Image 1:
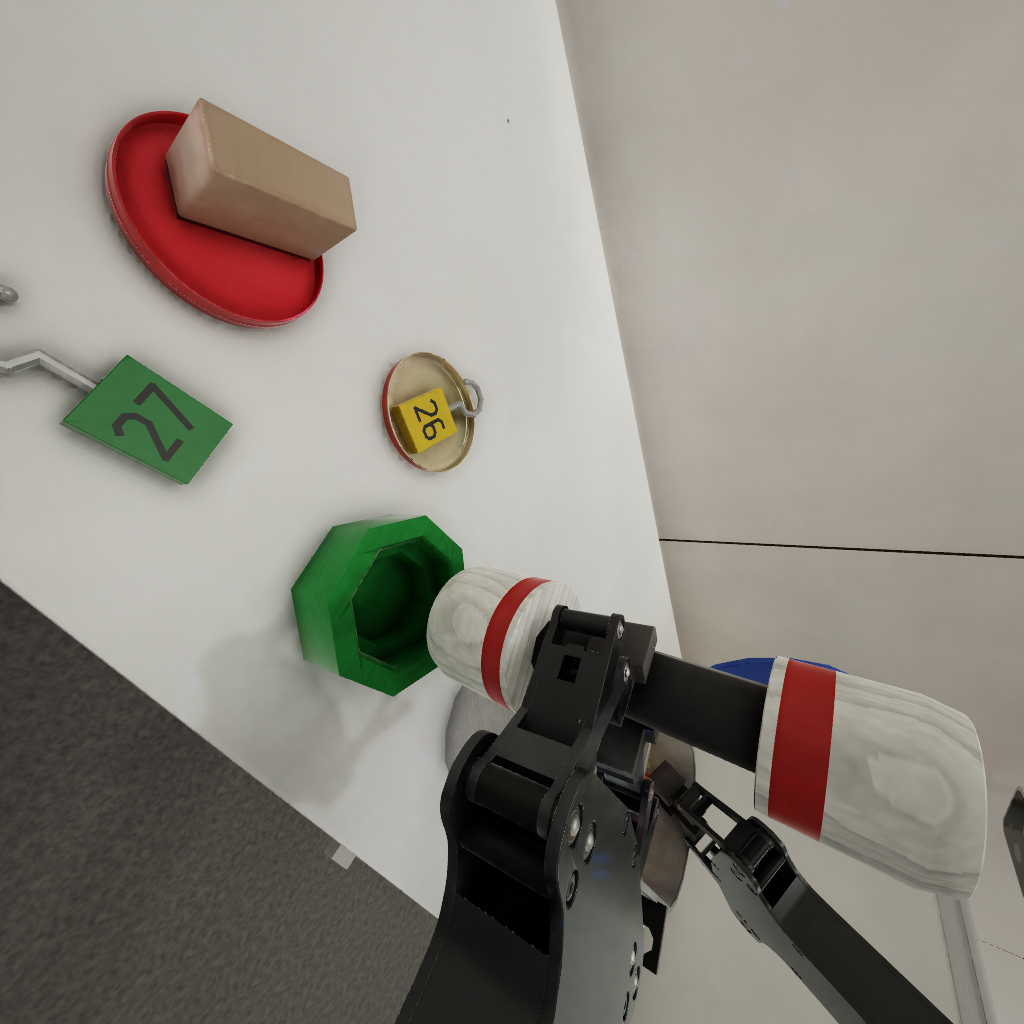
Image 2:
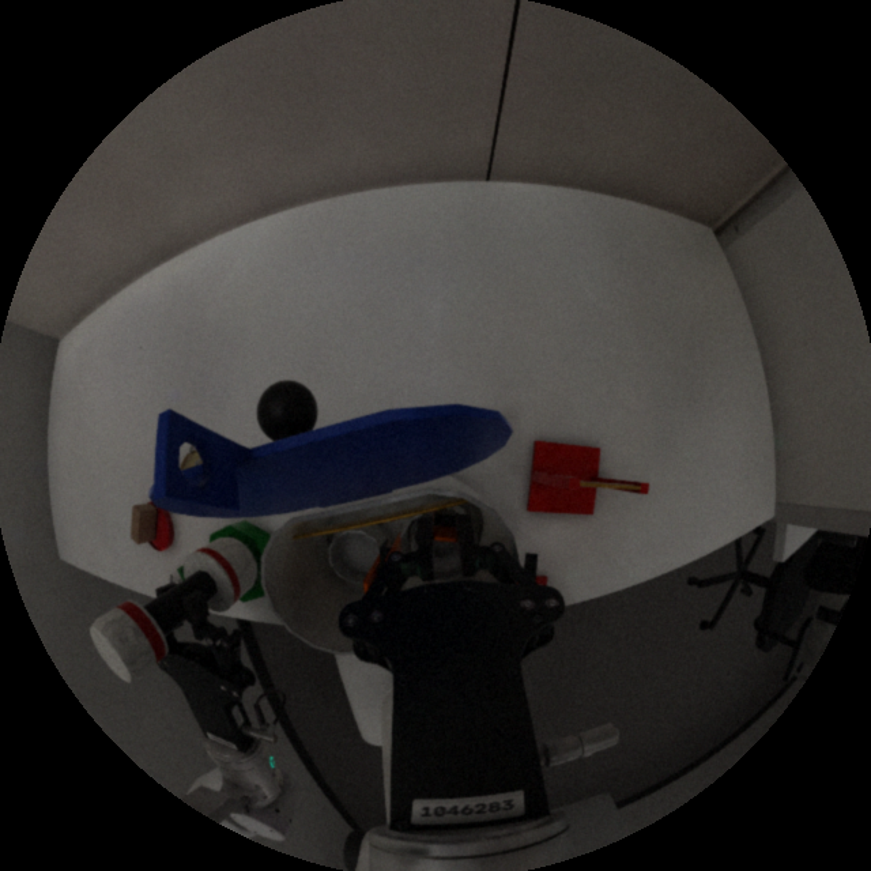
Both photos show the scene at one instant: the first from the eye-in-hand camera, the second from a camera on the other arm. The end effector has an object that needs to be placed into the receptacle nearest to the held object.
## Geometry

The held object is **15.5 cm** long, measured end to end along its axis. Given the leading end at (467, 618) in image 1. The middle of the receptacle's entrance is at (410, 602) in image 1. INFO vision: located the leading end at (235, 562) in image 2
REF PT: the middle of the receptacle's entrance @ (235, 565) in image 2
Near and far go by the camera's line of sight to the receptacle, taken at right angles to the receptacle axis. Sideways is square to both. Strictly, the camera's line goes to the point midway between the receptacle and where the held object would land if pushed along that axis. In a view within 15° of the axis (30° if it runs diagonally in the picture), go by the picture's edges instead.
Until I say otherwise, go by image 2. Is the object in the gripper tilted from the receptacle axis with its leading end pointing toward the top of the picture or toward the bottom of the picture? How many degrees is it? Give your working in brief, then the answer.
Leading end at (235, 562)
50 mm back along its center line: (203, 585)
If it were straight, that would be at (200, 579)
The difference has a component of 6.6 px toward the bottom of the picture
At about 1.31 px/mm, that's 6.6 / 1.31 = 5.0 mm
Its rear end leans asin(5.0 / 50) = 6° that way, so its leading end points toward the top of the picture
Final answer: 6° up

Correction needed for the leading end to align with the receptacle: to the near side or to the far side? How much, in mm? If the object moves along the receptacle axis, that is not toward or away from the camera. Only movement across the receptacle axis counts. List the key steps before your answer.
Image 2: leading end at (235, 562), receptacle at (235, 565)
Image 1: leading end at (467, 618), receptacle at (410, 602)
Let g be the gap along the axis, d the offset away from image 2's camera, and s the offset downward in image 2
s ≈ -2.3 mm
In image 2 it looks -1.3 mm out along the axis: 0.68 g + 0.73 d = -1.3
In image 1 it looks 27.3 mm out along the axis: 0.67 g - 0.73 d - 0.16 s = 27.3
Solving: g = 19.0 mm, d = -19.5 mm
Final answer: 19.5 mm to the far side

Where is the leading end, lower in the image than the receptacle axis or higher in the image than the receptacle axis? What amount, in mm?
2.3 mm higher
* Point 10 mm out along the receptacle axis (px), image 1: (425, 605)
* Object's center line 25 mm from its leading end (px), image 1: (508, 633)
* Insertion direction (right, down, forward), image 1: [-0.81, -0.01, 0.58]
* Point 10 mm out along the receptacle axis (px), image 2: (229, 568)
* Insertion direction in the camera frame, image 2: [0.01, 0.07, 1.00]
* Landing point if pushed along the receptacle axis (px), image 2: (246, 556)
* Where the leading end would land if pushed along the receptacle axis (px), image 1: (439, 612)
